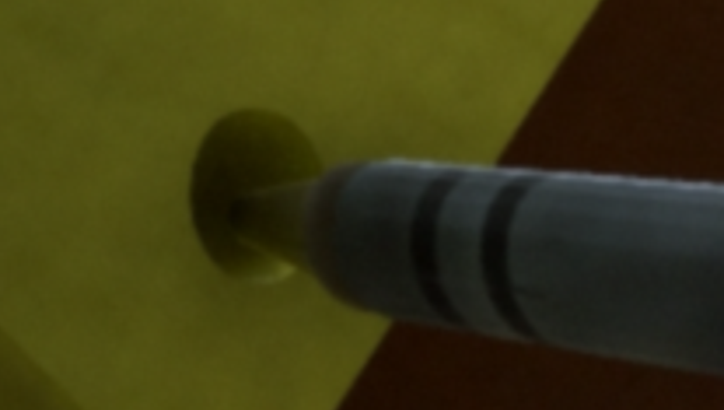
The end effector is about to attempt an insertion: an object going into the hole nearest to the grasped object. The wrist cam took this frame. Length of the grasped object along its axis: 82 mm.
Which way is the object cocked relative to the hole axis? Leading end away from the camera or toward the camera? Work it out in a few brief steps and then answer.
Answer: If it were straight, the object would be seen about 41° from end-on
It's seen about 30° from end-on
Its back end leans 41 - 30 = 11° toward the camera, so its leading end points away from the camera
Answer: away

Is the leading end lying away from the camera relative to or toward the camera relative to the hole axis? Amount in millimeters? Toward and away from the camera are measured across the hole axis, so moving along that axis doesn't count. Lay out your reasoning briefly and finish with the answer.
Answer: Leading end at (246, 217), hole at (260, 193)
Gap along the axis ≈ 1.5 mm
Pushed straight in, it lands at (228, 216)
Its miss has a component of 30.5 px toward the camera
Scale that way ≈ 14.57 px/mm
Offset = 30.5 / 14.57 = 2.1 mm
Answer: toward, 2.1 mm

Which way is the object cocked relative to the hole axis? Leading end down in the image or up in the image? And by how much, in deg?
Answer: up, 1 degree
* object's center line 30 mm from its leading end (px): (590, 254)
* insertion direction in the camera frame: [-0.84, 0.00, 0.54]
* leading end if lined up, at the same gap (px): (279, 194)
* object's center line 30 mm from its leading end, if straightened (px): (686, 242)
